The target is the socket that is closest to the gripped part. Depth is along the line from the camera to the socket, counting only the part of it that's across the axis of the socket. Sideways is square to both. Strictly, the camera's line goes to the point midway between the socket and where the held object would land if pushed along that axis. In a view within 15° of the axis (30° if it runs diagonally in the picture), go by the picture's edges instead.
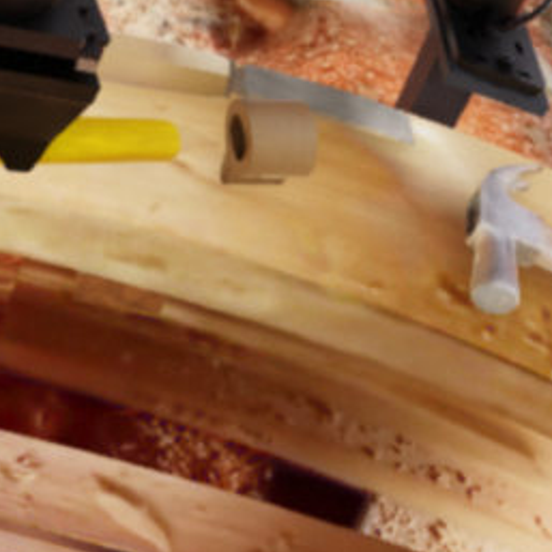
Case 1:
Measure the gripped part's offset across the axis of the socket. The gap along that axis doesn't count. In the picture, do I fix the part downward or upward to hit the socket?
Fix it upward in the picture.

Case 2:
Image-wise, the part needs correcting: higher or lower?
Higher

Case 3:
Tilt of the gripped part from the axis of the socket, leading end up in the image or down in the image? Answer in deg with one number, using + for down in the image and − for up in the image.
3

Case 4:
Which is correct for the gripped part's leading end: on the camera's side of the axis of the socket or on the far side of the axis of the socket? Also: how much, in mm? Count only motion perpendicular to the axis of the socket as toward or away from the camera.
Can't tell exactly from this view: somewhere between 1.0 mm to the camera's side and 14.0 mm to the far side. A closer look or another angle would help.

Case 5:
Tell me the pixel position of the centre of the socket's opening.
(237, 137)

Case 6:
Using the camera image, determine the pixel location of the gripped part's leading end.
(177, 141)

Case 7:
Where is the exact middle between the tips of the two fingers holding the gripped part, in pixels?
(0, 147)

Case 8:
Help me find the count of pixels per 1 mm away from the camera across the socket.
0.6

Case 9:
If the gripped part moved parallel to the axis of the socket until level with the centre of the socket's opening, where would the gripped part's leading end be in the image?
(237, 140)

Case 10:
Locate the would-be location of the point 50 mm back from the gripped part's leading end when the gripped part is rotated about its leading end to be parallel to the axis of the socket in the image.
(82, 145)
